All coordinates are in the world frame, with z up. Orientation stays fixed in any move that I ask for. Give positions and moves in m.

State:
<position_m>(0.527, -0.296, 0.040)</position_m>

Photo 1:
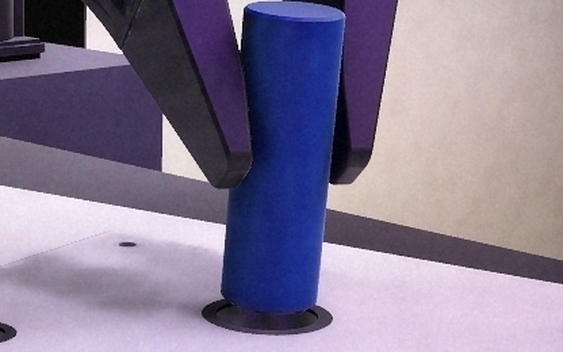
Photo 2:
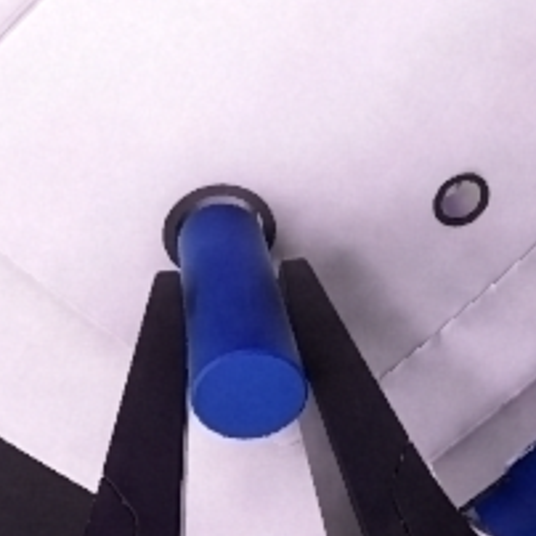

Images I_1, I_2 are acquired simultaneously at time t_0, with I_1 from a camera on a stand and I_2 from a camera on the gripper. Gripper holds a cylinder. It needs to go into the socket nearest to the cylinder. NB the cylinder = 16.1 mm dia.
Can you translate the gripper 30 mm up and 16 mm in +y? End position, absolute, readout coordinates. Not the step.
(0.527, -0.280, 0.070)
